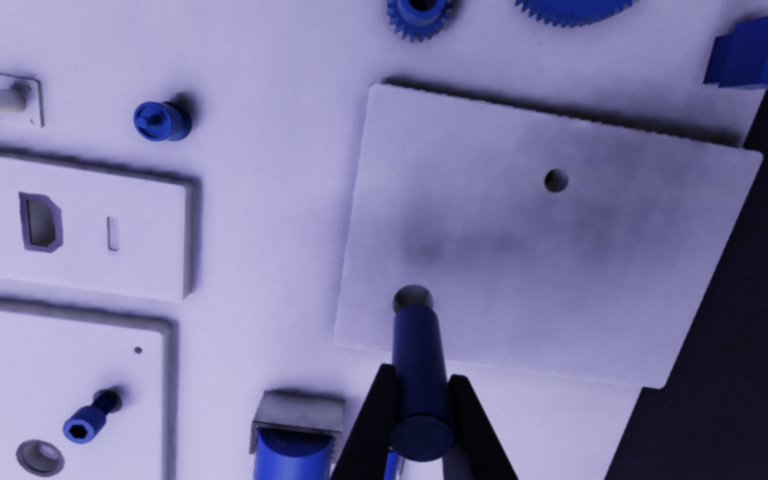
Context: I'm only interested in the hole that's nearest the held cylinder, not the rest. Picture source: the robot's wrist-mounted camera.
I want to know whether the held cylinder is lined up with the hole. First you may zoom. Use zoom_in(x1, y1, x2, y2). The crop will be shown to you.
zoom_in(240, 190, 530, 480)
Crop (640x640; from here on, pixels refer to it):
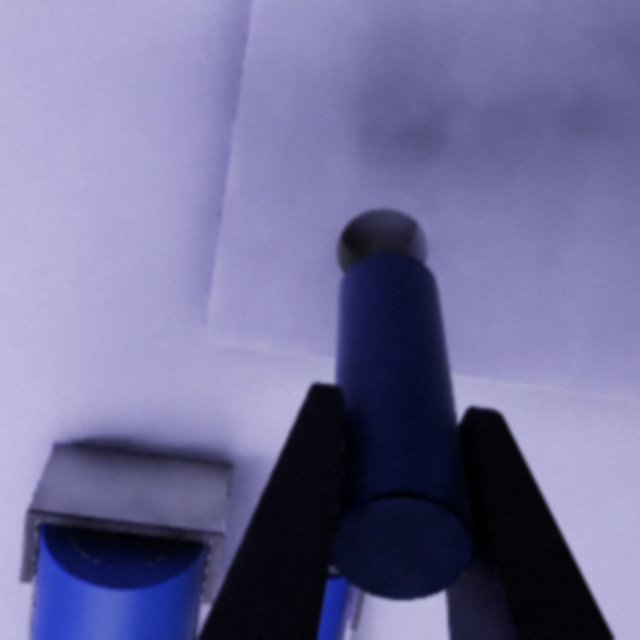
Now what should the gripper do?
Tilt the held cylinder's rear end 4° right and 4° closer to the camera, pivoting on its leading end. Shift the held cylinder 3.7 mm farther from the camera. Then push it straight in.
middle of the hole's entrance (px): (382, 250)
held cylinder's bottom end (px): (388, 293)
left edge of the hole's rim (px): (338, 259)
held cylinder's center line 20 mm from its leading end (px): (392, 374)
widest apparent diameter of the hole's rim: 91 px
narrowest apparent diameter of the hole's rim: 81 px
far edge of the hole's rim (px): (390, 290)
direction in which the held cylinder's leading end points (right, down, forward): [0.04, -0.37, 0.93]
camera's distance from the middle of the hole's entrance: 16.7 cm
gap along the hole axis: 22.6 mm
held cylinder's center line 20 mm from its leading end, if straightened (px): (402, 364)
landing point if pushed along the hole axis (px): (376, 233)
